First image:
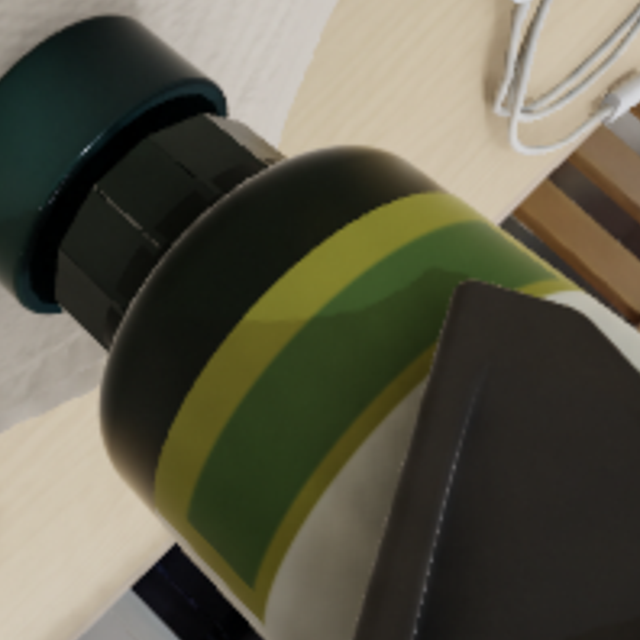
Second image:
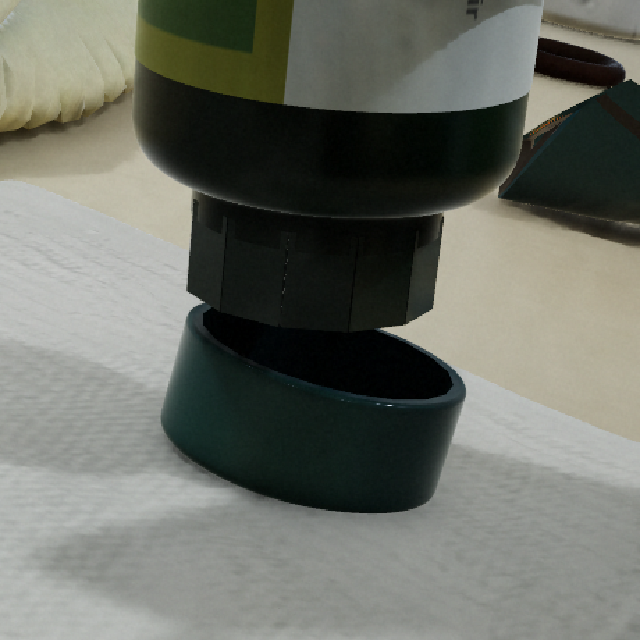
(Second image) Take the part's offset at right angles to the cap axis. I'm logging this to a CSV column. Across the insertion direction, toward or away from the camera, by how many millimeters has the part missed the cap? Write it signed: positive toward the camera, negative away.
0.9

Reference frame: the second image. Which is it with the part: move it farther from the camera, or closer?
Move it farther from the camera, 0.9 mm.

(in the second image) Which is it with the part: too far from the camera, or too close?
Too close to the camera, 0.9 mm.

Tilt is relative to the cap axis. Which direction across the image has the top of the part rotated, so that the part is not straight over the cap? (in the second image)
Left

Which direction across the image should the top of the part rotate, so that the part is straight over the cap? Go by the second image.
Right

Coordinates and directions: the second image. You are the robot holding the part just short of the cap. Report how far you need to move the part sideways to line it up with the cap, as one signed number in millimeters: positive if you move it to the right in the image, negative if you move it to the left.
+4.6 mm

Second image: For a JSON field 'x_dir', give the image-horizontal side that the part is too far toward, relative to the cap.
left

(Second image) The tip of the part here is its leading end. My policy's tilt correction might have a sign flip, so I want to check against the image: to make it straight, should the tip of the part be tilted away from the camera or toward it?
The tip should be tilted toward the camera.

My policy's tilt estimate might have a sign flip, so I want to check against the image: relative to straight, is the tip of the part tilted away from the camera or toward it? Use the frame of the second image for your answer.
The tip is tilted away from the camera.
